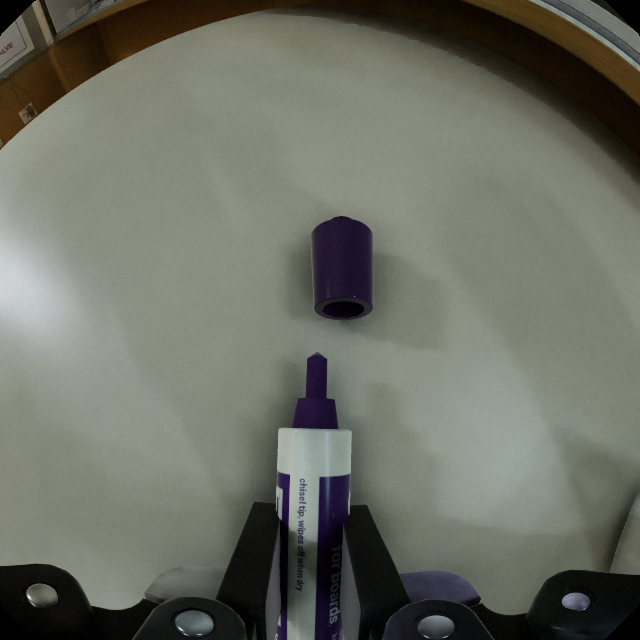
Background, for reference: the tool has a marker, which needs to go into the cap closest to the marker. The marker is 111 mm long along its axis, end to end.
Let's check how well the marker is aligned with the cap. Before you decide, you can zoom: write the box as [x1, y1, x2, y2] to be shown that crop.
[230, 260, 440, 470]
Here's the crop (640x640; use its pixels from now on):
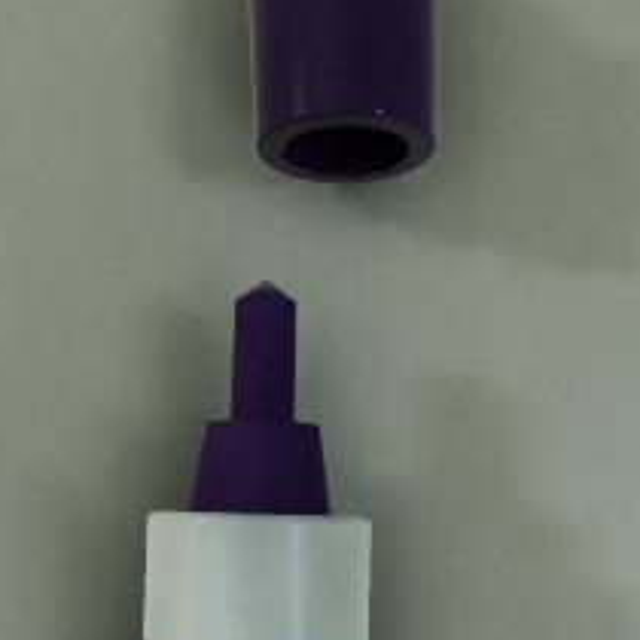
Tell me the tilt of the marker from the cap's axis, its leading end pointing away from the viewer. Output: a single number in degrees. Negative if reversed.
1
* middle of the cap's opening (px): (346,152)
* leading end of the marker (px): (266,278)
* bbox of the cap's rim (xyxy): [282, 125, 410, 176]
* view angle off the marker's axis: 74°
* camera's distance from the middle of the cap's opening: 7.9 cm
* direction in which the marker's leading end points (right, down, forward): [0.03, -0.92, 0.38]
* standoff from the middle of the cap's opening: 12 mm
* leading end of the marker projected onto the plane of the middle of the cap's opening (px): (268,142)
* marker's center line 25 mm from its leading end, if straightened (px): (261,593)
